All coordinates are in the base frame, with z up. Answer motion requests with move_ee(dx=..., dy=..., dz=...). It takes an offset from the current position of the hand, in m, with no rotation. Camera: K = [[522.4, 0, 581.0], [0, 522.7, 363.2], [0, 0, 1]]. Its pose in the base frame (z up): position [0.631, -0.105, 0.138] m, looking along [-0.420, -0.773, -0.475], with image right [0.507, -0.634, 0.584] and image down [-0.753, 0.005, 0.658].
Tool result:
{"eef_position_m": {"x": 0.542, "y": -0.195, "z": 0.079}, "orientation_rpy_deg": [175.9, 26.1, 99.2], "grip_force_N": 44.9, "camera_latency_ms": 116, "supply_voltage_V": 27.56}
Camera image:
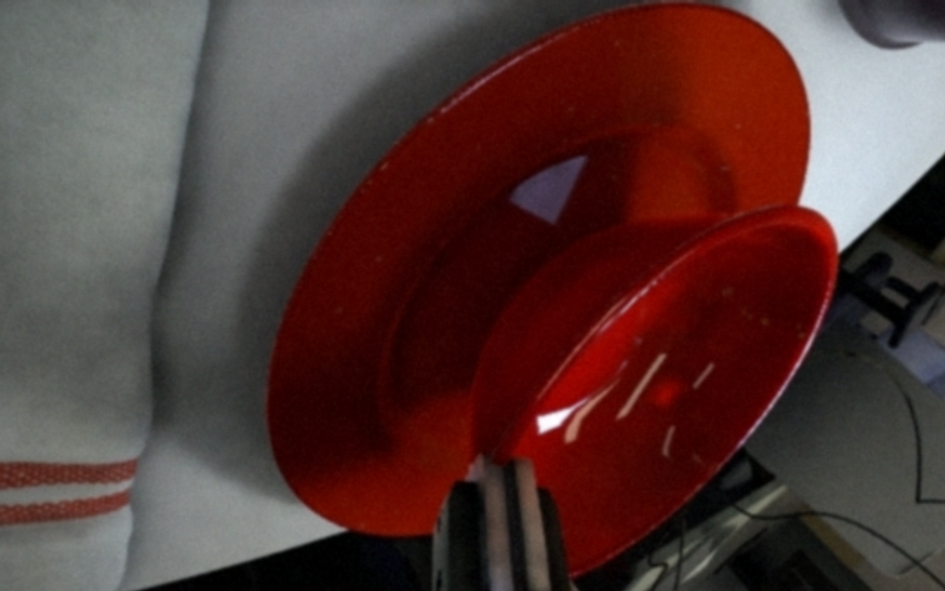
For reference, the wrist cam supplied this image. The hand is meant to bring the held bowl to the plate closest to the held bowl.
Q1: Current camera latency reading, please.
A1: 116 ms

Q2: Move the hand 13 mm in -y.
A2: move_ee(dx=0.000, dy=-0.013, dz=0.000)
